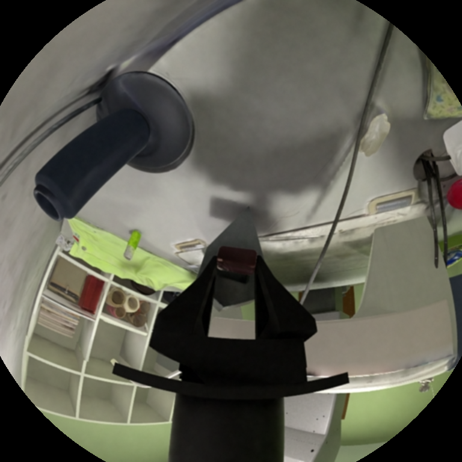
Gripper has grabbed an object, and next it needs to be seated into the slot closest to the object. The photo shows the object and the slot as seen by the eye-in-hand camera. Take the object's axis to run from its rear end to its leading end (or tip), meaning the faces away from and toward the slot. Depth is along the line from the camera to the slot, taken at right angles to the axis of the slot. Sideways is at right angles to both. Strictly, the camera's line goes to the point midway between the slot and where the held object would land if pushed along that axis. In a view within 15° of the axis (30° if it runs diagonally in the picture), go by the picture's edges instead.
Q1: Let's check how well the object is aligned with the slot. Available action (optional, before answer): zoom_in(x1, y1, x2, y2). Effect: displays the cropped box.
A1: zoom_in(180, 230, 280, 330)
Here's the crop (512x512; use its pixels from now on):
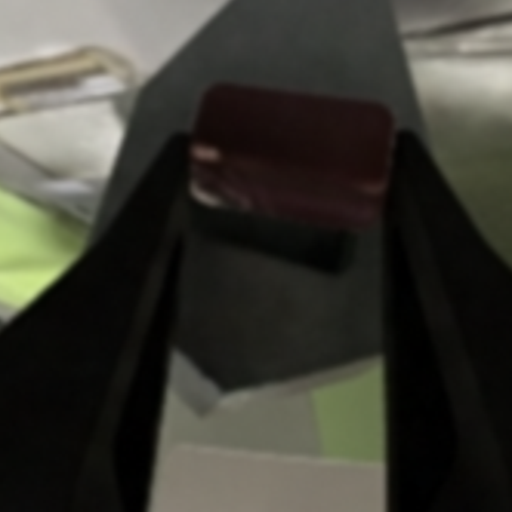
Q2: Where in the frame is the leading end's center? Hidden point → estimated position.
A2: [289, 183]
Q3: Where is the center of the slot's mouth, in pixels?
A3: [271, 215]
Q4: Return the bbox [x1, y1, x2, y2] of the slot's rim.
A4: [170, 151, 366, 279]
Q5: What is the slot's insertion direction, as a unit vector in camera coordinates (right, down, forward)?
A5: [-0.17, 0.52, 0.83]
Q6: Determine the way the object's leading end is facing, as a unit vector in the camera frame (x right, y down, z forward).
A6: [0.11, 0.55, 0.83]
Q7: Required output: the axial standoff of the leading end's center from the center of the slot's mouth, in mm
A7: 16 mm
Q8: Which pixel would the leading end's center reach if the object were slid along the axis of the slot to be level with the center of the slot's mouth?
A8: [272, 214]
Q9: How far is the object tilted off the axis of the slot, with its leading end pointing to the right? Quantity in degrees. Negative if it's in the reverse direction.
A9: 15
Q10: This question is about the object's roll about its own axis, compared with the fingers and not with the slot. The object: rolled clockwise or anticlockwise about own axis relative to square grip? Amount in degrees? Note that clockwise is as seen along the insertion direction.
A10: Clockwise, 9°
